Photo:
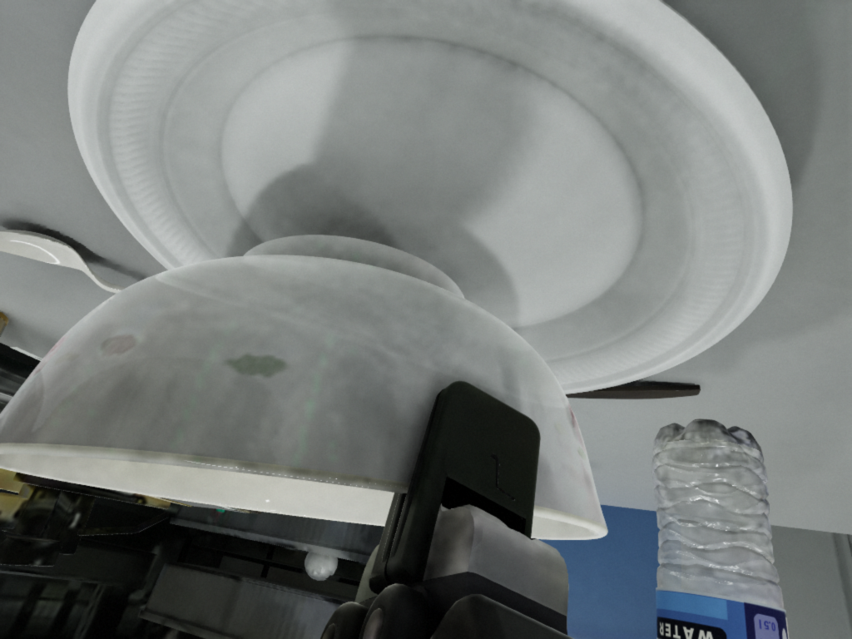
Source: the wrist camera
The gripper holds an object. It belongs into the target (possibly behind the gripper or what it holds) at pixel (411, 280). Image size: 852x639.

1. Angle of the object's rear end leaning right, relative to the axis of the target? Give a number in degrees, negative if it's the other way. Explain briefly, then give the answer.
Leading end at (353,300)
50 mm back along its center line: (329,429)
If it were straight, that would be at (316,425)
The difference has a component of 13.7 px right
At about 2.96 px/mm, that's 13.7 / 2.96 = 4.6 mm
Its rear end leans asin(4.6 / 50) = 5° that way, so its leading end points left
So: 5
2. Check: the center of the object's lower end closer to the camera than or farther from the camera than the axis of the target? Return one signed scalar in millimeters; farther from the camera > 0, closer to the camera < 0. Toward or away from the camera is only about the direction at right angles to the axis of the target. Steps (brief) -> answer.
Leading end at (353,300), target at (411,280)
Gap along the axis ≈ 5.5 mm
Pushed straight in, it lands at (357,288)
Its miss has a component of 22.0 px farther from the camera
Scale that way ≈ 1.34 px/mm
Offset = 22.0 / 1.34 = 16.4 mm
So: 16.4
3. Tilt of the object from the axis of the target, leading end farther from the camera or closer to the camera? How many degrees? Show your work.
Leading end at (353,300)
50 mm back along its center line: (329,429)
If it were straight, that would be at (316,425)
The difference has a component of 1.3 px farther from the camera
At about 0.7 px/mm, that's 1.3 / 0.7 = 1.9 mm
Its rear end leans asin(1.9 / 50) = 2° that way, so its leading end points closer to the camera
So: 2 degrees closer
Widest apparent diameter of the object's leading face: 233 px
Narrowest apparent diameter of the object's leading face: 102 px
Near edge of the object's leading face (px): (364,239)
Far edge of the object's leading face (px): (346,340)
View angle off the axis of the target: 58 degrees
